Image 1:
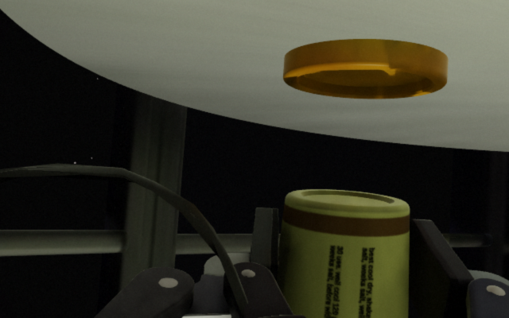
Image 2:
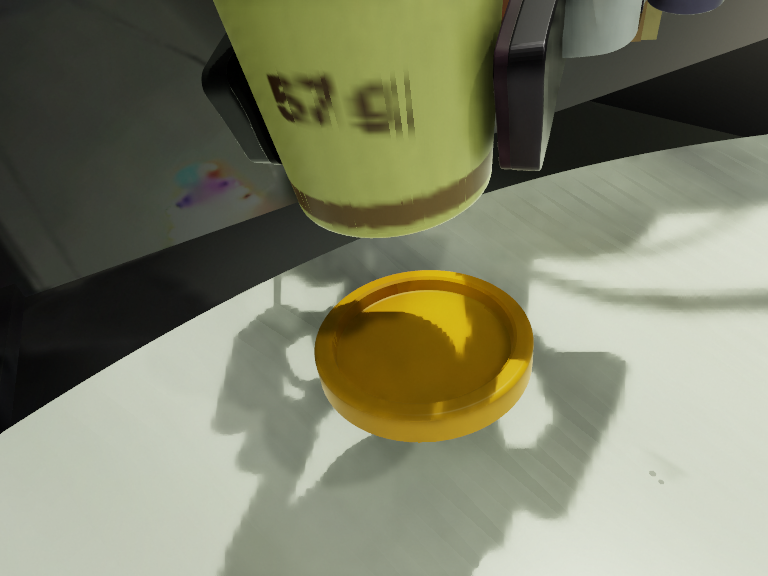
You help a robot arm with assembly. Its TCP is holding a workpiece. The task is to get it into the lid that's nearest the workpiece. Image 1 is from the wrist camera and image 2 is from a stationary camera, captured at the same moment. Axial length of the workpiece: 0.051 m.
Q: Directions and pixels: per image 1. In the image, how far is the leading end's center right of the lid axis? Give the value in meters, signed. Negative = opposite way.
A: -0.0028
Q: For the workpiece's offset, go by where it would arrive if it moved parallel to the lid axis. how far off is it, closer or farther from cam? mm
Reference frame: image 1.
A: closer, 3.6 mm
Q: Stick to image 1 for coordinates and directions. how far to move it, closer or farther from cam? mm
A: farther, 3.6 mm
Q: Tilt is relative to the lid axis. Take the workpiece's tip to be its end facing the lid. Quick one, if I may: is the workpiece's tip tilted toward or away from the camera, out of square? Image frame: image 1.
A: Toward
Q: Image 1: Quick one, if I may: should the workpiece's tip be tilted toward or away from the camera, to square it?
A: Away
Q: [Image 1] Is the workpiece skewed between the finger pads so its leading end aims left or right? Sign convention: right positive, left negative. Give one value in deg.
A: -1
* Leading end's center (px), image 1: (346, 196)
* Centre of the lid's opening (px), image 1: (362, 84)
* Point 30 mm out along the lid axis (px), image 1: (356, 178)
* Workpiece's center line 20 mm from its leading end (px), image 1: (342, 260)
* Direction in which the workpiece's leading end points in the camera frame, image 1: [0.05, -1.00, -0.07]
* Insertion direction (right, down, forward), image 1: [0.07, -1.00, 0.06]
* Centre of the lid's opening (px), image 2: (420, 331)
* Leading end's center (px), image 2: (393, 182)
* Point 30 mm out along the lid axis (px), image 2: (408, 217)
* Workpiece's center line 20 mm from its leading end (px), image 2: (377, 80)
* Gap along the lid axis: 0.0358 m
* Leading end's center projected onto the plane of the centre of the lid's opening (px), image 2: (410, 320)
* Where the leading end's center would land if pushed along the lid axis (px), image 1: (353, 81)
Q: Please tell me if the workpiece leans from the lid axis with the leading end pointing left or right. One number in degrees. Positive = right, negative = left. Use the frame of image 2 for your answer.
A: 2
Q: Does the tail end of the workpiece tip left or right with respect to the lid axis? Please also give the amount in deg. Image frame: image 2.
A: 2° left
